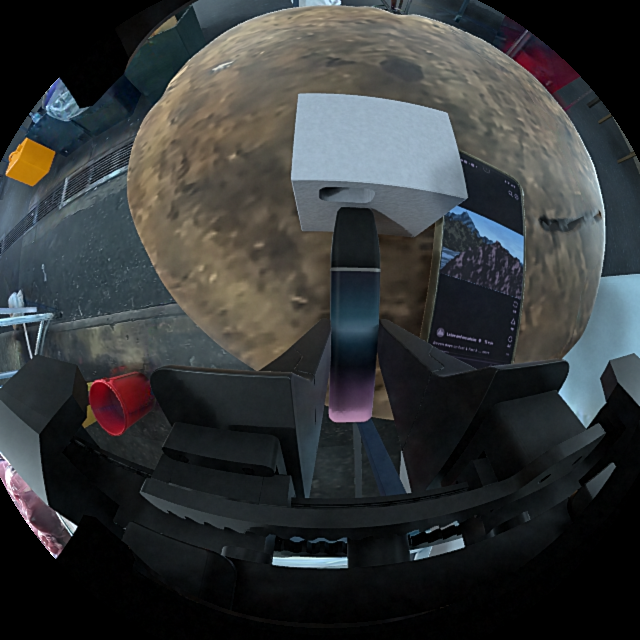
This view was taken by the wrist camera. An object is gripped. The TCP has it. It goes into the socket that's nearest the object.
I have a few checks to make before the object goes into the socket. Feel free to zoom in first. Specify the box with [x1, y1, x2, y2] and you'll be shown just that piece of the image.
[250, 130, 510, 390]
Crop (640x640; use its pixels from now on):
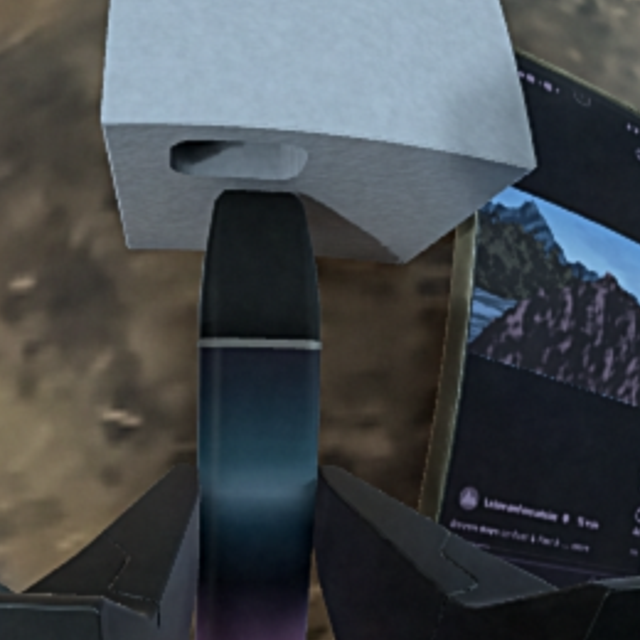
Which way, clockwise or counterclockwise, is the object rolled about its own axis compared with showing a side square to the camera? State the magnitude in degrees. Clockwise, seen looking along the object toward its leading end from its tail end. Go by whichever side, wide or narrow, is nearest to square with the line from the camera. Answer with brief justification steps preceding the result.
Across its leading end, its midline runs from (215, 192) to (300, 196)
Square to the camera, that would run from (215, 194) to (301, 194)
So it's rolled about 8° clockwise
So: clockwise, 8 degrees
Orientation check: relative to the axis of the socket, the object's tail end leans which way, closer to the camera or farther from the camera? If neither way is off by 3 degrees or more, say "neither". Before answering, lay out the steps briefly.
If it were straight, the object would be seen about 66° from end-on
It's seen about 74° from end-on
Its tail end leans 74 - 66 = 8° farther from the camera, so its leading end points closer to the camera
So: farther
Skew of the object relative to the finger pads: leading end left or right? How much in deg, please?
0 degrees
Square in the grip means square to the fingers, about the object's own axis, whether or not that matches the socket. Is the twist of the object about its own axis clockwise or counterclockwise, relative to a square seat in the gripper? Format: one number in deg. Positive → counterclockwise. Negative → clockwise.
-1
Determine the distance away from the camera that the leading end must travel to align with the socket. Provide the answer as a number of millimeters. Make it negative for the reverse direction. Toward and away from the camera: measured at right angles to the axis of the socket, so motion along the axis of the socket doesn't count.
-12.0
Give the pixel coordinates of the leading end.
(258, 193)
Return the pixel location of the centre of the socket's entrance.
(237, 160)
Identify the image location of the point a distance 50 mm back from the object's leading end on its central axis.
(256, 472)
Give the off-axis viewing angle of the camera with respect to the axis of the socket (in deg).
63 degrees
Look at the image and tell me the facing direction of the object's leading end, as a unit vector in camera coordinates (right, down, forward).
[0.00, -0.99, -0.17]
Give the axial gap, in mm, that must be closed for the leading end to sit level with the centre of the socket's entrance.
0.8 mm
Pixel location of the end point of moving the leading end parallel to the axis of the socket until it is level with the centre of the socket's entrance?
(258, 189)
